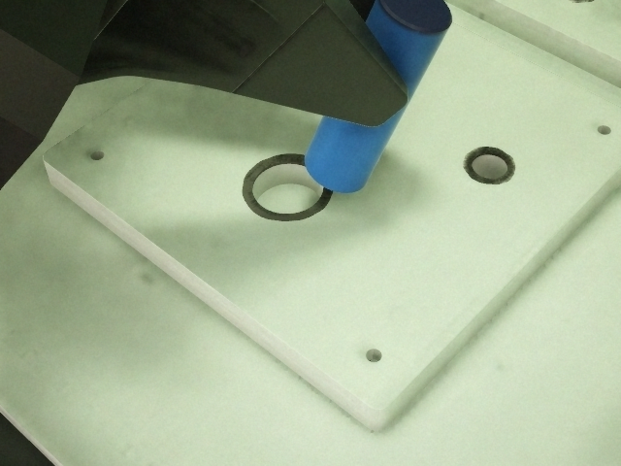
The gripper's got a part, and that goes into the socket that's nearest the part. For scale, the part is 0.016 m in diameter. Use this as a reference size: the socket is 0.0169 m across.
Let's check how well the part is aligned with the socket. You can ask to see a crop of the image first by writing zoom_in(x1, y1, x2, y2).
zoom_in(170, 0, 540, 370)
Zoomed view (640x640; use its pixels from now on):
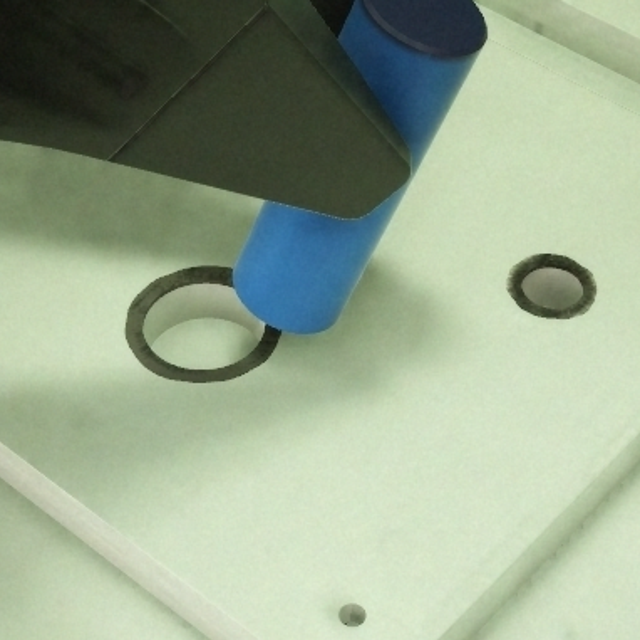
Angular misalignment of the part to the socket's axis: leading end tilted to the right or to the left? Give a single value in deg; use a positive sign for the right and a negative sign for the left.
-20
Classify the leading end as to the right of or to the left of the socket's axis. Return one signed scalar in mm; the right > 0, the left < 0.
11.6
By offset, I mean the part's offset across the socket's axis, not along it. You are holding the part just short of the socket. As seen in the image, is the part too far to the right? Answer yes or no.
Yes
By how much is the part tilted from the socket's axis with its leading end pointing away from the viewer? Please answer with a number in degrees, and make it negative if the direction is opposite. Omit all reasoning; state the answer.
-1
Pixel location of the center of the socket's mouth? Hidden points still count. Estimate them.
[203, 323]
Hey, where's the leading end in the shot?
[286, 292]
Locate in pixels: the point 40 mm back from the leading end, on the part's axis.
[396, 68]
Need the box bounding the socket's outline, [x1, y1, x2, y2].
[142, 280, 265, 369]
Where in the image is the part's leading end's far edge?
[284, 251]
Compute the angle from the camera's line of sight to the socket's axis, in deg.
43°
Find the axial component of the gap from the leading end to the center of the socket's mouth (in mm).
5.8 mm
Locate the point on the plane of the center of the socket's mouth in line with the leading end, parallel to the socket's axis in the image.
[286, 321]
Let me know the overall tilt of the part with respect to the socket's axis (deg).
20°
